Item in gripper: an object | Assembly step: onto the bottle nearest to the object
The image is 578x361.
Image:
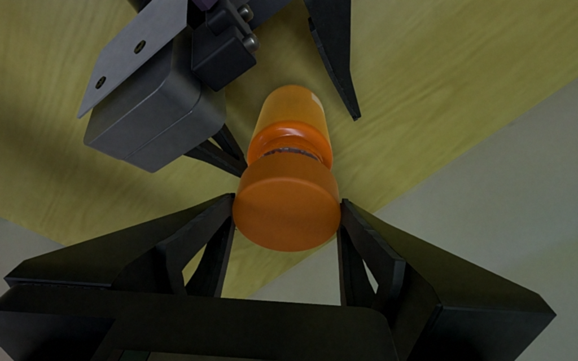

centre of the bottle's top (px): (288, 181)
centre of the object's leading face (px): (288, 193)
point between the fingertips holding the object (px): (287, 206)
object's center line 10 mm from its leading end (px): (287, 207)
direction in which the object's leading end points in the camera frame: [0.06, -0.64, 0.77]
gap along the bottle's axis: 10.5 mm
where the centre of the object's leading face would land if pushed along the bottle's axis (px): (288, 181)
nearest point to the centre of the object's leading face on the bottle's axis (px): (287, 193)
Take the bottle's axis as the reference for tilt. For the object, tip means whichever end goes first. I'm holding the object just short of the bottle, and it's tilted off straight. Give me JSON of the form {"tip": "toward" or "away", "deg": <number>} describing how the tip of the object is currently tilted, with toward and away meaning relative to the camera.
{"tip": "toward", "deg": 5}
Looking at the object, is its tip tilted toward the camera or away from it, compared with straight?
toward
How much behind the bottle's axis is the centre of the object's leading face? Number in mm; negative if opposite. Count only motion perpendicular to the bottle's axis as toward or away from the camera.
0.2
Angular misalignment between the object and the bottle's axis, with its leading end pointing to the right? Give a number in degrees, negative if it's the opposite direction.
1
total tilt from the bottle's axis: 5°
